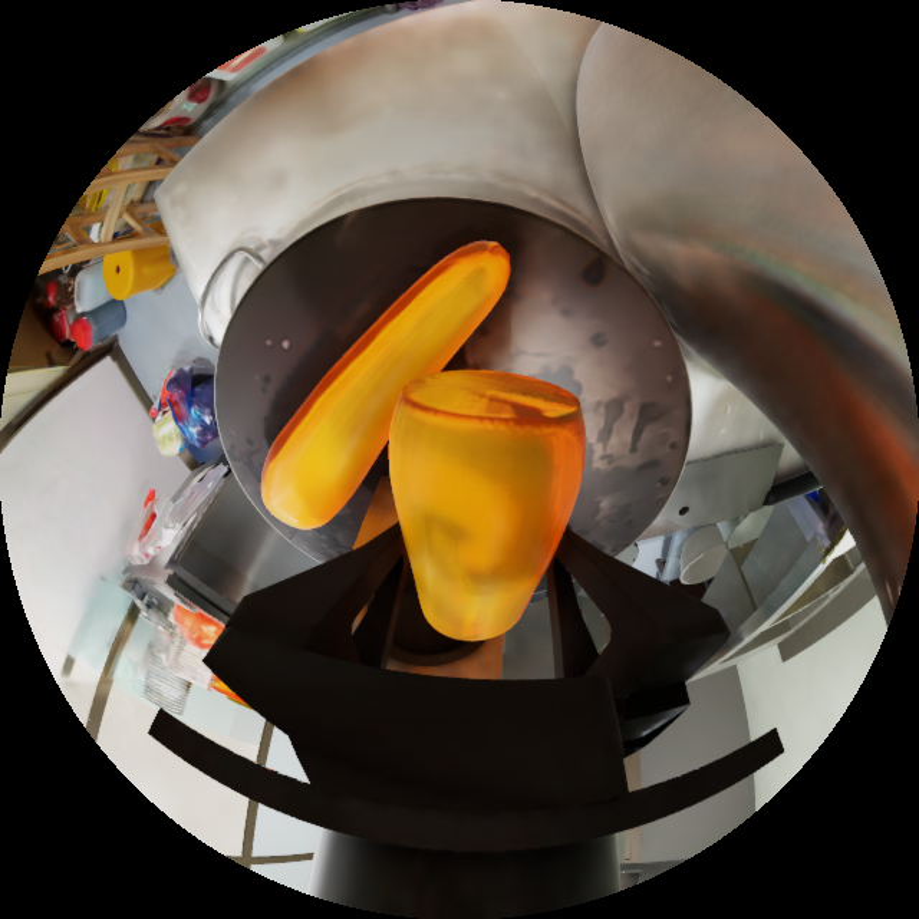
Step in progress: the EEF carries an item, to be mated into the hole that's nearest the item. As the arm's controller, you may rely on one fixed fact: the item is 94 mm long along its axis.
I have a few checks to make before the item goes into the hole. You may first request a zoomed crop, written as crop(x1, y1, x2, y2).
crop(210, 320, 660, 770)
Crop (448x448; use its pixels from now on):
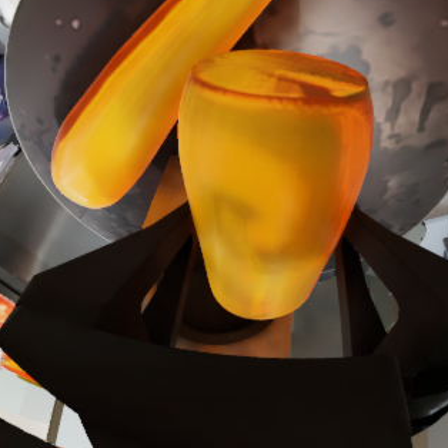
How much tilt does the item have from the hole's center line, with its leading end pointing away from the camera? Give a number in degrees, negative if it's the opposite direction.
-11.0
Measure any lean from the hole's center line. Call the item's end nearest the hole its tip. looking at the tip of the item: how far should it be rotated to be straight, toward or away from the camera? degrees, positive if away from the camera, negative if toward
+11.0°
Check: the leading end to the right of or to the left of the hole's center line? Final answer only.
Right
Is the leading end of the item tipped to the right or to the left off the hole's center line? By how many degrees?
Left, 1.5°
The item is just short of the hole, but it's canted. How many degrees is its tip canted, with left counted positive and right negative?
+1.5°
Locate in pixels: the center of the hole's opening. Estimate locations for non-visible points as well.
(220, 289)
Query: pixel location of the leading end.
(262, 280)
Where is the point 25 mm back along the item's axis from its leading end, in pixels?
(266, 243)
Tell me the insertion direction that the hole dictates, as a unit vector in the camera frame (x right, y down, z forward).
[-0.01, 0.76, 0.65]
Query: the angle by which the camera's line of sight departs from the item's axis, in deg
35.5°
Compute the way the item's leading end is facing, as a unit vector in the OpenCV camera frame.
[-0.04, 0.87, 0.49]
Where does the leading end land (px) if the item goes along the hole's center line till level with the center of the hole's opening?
(260, 290)
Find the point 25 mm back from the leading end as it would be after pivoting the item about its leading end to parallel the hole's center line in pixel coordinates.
(265, 253)
